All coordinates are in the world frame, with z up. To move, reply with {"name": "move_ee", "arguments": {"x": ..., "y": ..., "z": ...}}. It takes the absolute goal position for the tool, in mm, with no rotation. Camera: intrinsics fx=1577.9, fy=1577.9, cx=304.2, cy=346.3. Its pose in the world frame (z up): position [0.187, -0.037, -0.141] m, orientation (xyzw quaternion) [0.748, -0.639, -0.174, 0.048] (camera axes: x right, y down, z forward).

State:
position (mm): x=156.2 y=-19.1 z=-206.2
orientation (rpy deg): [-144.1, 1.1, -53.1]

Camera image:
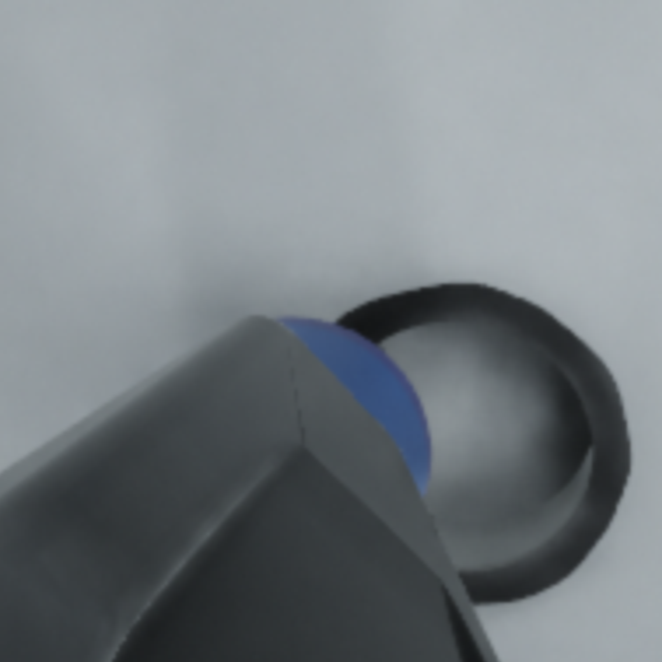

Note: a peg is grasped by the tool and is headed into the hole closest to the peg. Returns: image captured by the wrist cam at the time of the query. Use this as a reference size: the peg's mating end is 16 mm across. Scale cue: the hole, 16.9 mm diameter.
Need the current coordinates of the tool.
x=156.2 y=-19.1 z=-206.2

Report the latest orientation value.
[-144.1, 1.1, -53.1]

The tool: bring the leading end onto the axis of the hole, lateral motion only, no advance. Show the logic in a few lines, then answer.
Now at x=156.2 y=-19.1 z=-206.2
Move by x=-1.5 y=-8.8 z=0.0
x: 156.2 - 1.5 = 154.7
y: -19.1 - 8.8 = -27.9
z: -206.2 + 0.0 = -206.2
Final answer: {"name": "move_ee", "arguments": {"x": 154.7, "y": -27.9, "z": -206.2}}
